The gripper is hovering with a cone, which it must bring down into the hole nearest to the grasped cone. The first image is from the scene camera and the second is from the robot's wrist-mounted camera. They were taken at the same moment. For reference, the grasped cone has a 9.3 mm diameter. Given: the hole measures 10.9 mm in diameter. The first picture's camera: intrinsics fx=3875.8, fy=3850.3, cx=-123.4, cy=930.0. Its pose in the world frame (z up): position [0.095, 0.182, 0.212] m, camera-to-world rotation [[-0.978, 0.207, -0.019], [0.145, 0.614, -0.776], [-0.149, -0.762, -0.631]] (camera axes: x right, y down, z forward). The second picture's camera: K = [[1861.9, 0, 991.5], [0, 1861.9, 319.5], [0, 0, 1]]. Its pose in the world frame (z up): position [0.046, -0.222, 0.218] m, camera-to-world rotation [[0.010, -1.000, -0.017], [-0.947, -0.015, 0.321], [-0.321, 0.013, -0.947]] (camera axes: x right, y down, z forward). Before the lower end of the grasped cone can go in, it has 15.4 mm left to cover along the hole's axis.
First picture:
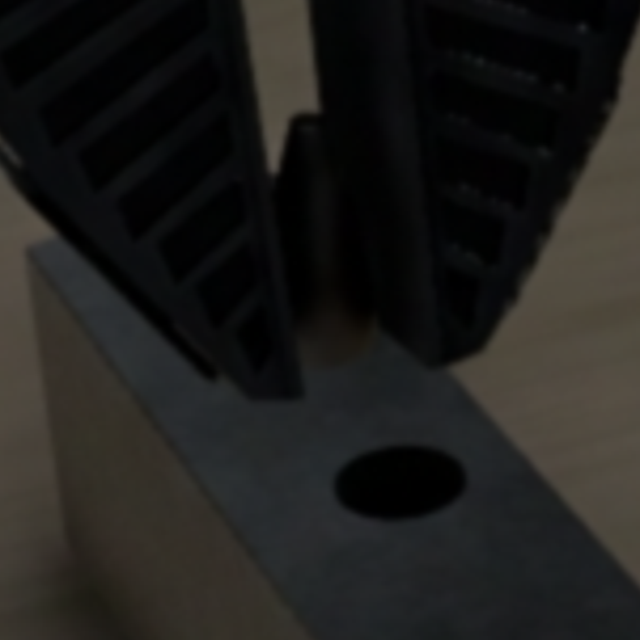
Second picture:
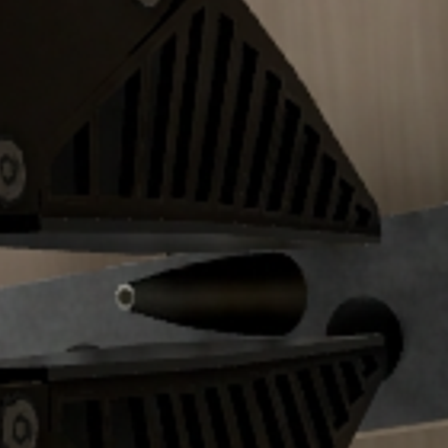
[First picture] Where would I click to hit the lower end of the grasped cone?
(317, 334)

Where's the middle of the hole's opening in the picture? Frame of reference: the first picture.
(399, 482)

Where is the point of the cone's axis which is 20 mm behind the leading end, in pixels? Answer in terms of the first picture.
(306, 120)

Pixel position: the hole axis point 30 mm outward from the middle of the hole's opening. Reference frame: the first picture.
(374, 159)

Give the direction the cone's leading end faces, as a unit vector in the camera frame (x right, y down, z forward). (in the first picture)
[0.12, 0.71, 0.69]

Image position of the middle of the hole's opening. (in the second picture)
(363, 341)

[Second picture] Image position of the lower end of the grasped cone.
(275, 294)

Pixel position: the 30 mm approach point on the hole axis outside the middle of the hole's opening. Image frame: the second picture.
(176, 348)

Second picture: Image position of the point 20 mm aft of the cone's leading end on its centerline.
(126, 297)

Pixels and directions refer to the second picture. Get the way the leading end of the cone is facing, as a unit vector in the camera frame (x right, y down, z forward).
[0.40, -0.03, 0.92]

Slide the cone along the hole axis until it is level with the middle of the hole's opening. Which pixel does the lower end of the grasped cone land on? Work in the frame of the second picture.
(364, 294)

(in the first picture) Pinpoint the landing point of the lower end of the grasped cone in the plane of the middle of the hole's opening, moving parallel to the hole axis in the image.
(332, 495)

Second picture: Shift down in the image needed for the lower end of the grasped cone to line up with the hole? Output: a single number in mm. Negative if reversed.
6

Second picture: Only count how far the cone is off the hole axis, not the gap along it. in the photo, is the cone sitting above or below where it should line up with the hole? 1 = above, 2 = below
1

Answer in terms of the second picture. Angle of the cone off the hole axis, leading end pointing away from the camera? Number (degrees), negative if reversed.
-5

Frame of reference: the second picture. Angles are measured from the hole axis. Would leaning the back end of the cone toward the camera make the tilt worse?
No

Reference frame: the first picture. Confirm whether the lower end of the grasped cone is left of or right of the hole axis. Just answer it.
Left

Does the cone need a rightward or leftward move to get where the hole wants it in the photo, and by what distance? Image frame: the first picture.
Rightward, 6 mm
